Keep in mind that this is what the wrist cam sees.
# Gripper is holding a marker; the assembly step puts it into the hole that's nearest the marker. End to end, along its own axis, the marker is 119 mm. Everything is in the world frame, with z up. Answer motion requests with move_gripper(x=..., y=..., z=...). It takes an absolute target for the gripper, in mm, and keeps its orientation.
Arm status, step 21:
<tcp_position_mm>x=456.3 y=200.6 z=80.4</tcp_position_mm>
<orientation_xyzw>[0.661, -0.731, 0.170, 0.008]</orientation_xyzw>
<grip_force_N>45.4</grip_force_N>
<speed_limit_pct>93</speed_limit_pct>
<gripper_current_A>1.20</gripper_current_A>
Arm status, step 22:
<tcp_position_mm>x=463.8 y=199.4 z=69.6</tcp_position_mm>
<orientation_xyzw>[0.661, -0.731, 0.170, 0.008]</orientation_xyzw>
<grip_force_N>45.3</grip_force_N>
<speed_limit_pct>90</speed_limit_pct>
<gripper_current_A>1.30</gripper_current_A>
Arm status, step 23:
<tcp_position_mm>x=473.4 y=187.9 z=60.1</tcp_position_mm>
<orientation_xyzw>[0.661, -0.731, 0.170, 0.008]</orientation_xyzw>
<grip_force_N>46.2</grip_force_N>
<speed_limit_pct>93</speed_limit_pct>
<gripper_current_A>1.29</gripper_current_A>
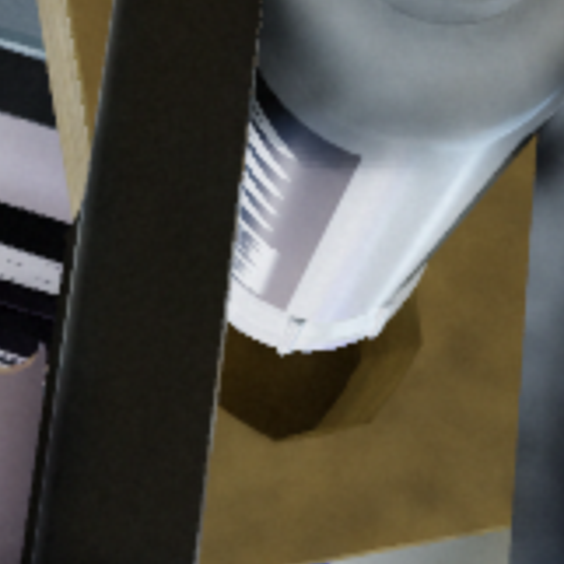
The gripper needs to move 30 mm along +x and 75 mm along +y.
move_gripper(x=503.4, y=262.9, z=60.1)
